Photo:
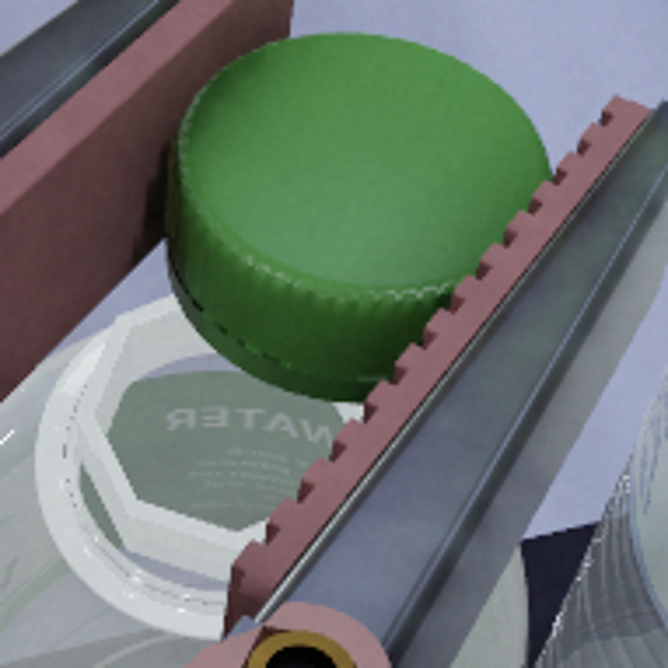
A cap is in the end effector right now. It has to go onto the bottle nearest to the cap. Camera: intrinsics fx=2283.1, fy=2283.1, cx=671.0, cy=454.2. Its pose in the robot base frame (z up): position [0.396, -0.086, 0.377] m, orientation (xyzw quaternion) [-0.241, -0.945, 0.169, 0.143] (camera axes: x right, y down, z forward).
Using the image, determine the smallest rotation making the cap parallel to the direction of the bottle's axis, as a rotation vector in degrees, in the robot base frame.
[-12, 8, 0]
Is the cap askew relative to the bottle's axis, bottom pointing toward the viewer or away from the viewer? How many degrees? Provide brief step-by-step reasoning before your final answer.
If it were straight, the cap would be seen about 28° from end-on
It's seen about 42° from end-on
Its upper end leans 42 - 28 = 14° away from the viewer, so its bottom points toward the viewer
So: toward, 14°
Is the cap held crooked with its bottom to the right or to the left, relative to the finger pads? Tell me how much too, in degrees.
0°
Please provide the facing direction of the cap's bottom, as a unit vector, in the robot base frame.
[0.13, 0.20, -0.97]
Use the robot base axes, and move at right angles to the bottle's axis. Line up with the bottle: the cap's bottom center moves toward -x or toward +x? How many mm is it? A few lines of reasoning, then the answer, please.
Move to the right ≈ -8.6 mm, along [-0.85, 0.53, 0.00]
Move away from the viewer ≈ -9.9 mm, along [-0.53, -0.85, 0.00]
x: -8.6 × -0.85 + -9.9 × -0.53 = 12.6 mm
So: +x, 12.6 mm
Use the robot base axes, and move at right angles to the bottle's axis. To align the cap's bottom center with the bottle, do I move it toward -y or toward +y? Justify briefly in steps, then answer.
Move to the right ≈ -8.6 mm, along [-0.85, 0.53, 0.00]
Move away from the viewer ≈ -9.9 mm, along [-0.53, -0.85, 0.00]
y: -8.6 × 0.53 + -9.9 × -0.85 = 3.9 mm
So: +y
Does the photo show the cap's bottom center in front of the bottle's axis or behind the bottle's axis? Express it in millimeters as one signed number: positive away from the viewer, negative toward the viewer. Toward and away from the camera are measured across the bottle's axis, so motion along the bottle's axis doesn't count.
9.9
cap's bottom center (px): [354, 259]
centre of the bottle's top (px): [230, 409]
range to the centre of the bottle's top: 18.5 cm
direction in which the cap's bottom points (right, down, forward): [-0.19, 0.60, 0.78]
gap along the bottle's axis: 8.7 mm
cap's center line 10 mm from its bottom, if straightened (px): [363, 197]
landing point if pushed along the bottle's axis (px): [347, 309]
